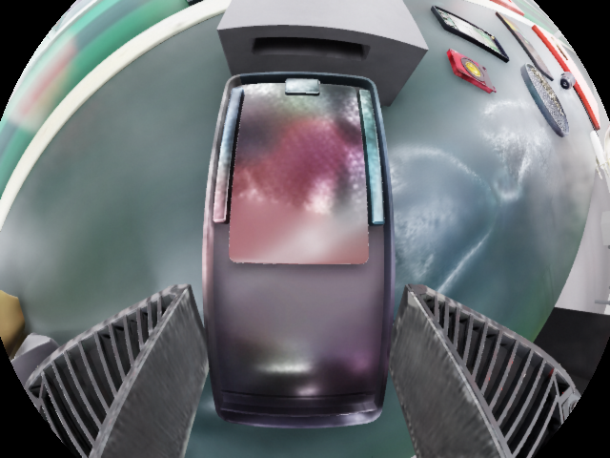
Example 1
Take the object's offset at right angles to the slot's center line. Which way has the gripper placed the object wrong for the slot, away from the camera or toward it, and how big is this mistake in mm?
Toward the camera, 7.3 mm.

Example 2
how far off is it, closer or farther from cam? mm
closer, 7.3 mm

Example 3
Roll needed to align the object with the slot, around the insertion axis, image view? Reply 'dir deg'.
cw 1.6

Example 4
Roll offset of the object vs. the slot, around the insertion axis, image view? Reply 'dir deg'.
ccw 1.6

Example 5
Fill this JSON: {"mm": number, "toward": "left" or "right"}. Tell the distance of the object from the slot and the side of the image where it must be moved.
{"mm": 3.0, "toward": "right"}
